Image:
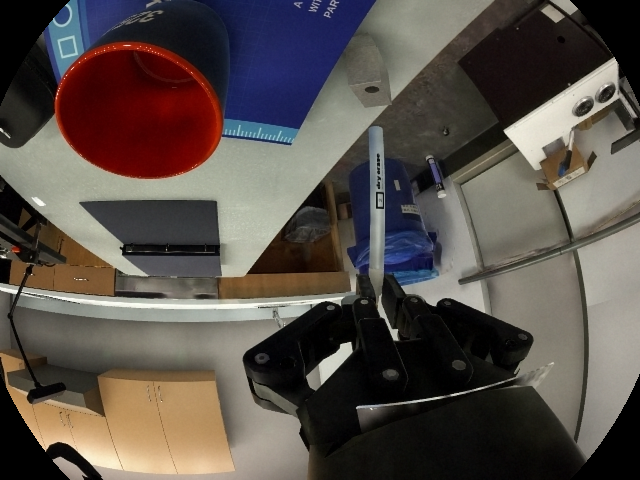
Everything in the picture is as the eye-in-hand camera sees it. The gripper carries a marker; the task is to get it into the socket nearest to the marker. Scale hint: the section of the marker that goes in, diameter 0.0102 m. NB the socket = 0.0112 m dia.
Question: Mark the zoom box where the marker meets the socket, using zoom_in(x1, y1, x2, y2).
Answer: zoom_in(310, 50, 440, 180)
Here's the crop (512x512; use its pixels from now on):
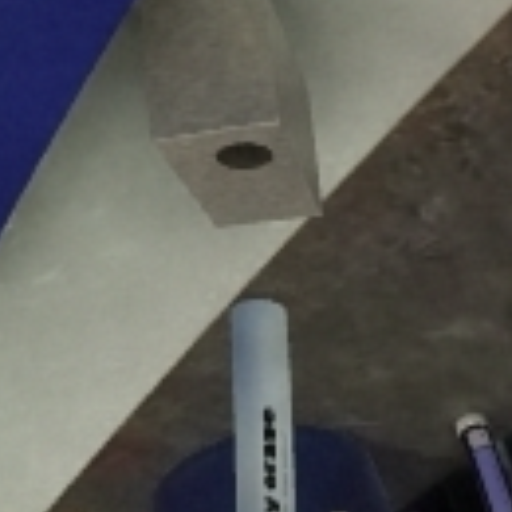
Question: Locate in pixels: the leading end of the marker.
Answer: (258, 309)
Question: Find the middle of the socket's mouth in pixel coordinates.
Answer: (244, 156)
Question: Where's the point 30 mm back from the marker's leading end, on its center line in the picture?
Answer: (264, 463)
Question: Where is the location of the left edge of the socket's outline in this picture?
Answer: (215, 157)
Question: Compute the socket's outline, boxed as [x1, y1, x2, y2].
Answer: [215, 143, 273, 169]
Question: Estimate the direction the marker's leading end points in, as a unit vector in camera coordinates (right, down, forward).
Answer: [0.01, -1.00, -0.05]
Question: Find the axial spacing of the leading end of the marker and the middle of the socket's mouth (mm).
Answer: 33.7 mm
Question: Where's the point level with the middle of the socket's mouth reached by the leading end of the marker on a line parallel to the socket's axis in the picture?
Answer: (245, 152)
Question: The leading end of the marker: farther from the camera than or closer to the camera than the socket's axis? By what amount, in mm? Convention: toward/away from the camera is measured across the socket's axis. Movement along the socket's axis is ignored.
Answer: Closer, 1.6 mm
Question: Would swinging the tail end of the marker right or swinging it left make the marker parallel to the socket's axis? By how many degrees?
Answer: Right, 0.5°
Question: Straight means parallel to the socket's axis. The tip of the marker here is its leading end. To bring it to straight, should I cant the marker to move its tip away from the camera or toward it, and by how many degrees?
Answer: Tip toward the camera, 4.6°
